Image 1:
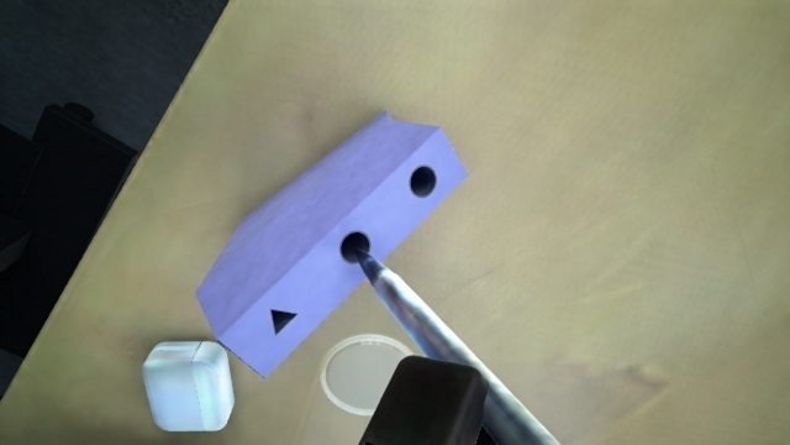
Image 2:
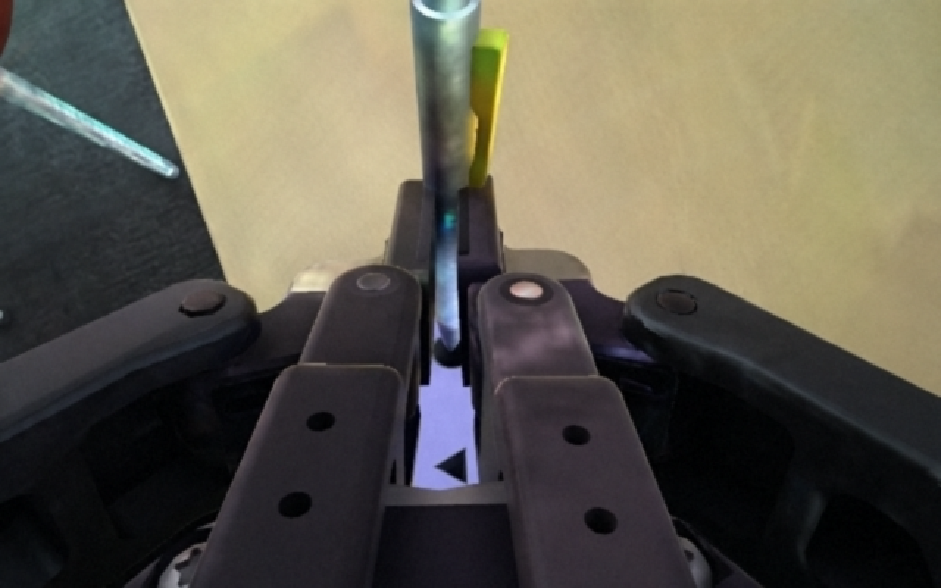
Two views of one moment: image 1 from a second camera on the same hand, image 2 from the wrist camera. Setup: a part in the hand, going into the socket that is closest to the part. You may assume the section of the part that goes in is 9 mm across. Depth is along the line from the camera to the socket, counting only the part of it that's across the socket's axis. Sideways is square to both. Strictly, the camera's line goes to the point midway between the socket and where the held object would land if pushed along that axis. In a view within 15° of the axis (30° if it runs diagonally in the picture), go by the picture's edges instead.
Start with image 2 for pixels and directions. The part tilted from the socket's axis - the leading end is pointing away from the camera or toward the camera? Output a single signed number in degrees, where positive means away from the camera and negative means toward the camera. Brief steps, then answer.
Leading end at (450,350)
50 mm back along its center line: (450,276)
If it were straight, that would be at (452,250)
The difference has a component of 24.6 px toward the camera
At about 3.47 px/mm, that's 24.6 / 3.47 = 7.1 mm
Its back end leans asin(7.1 / 50) = 8° that way, so its leading end points away from the camera
Answer: 8
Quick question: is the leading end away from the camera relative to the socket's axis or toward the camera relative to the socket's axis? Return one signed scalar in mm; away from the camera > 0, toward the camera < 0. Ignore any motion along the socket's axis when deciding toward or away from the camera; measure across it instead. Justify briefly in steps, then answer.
Image 2: leading end at (450,350), socket at (451,350)
Image 1: leading end at (355,248), socket at (355,247)
Let g be the gap along the axis, d the offset away from image 2's camera, and s the offset to the right in image 2
s ≈ -0.3 mm
In image 2 it looks 0.1 mm out along the axis: 0.47 g + 0.88 d = 0.1
In image 1 it looks 0.4 mm across the axis (down is positive): -0.95 d + 0.3 s = 0.4
Solving: g = 1.2 mm, d = -0.5 mm
Answer: -0.5
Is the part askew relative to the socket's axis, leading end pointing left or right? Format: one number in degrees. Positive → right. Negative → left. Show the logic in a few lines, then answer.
Leading end at (450,350)
50 mm back along its center line: (450,276)
If it were straight, that would be at (452,250)
The difference has a component of 1.9 px left
At about 4.27 px/mm, that's 1.9 / 4.27 = 0.4 mm
Its back end leans asin(0.4 / 50) = 0° that way
Answer: 0
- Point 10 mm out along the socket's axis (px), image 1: (368,255)
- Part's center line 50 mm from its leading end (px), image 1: (415,317)
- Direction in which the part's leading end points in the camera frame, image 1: [-0.39, -0.32, 0.86]
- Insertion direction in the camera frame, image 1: [-0.50, -0.24, 0.83]
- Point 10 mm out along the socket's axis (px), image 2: (452,334)
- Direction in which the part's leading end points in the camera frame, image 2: [-0.02, 0.42, 0.91]
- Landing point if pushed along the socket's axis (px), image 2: (450,352)
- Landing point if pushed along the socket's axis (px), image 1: (353,247)
